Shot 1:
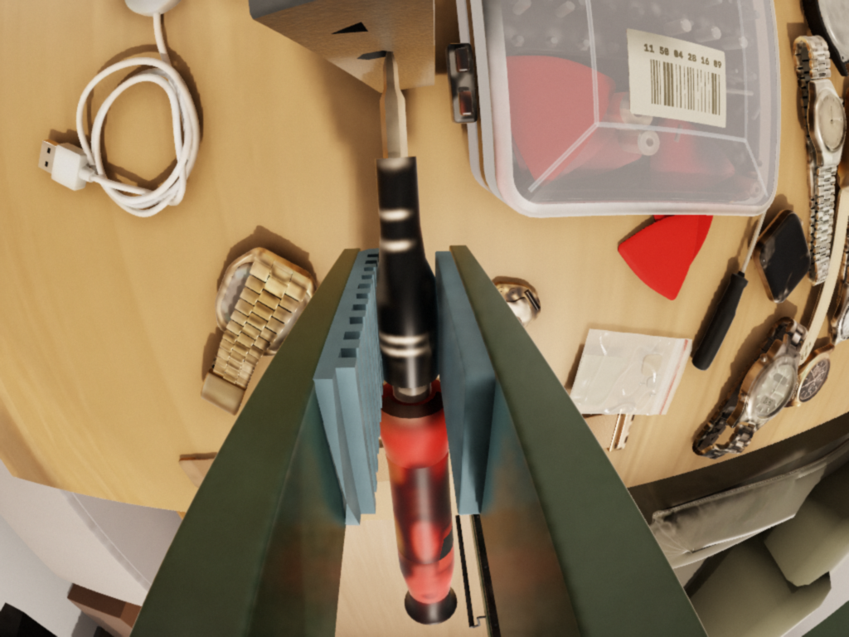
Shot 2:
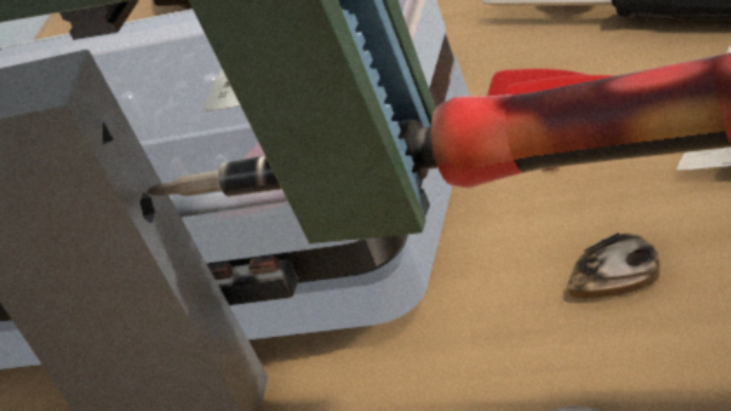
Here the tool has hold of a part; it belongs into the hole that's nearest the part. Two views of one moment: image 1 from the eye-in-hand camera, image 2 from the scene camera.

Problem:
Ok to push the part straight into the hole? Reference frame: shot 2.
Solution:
No. Tilt the part's tail end 5° farther from the camera, pivoting on its leading end. Move the part 3.2 mm down in the image. Then slide it straight in.
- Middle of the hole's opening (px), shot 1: (375, 55)
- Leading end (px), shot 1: (389, 52)
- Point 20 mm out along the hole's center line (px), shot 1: (392, 164)
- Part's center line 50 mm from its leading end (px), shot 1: (407, 326)
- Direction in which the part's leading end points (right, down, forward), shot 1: [-0.05, -0.91, -0.42]
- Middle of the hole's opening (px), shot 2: (147, 207)
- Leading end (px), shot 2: (147, 192)
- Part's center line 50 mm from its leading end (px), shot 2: (369, 157)
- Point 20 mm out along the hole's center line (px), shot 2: (236, 191)
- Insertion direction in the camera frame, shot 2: [-0.94, 0.17, 0.31]
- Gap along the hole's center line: 0.3 mm
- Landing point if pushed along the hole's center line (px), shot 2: (146, 192)
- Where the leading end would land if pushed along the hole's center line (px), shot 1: (389, 50)
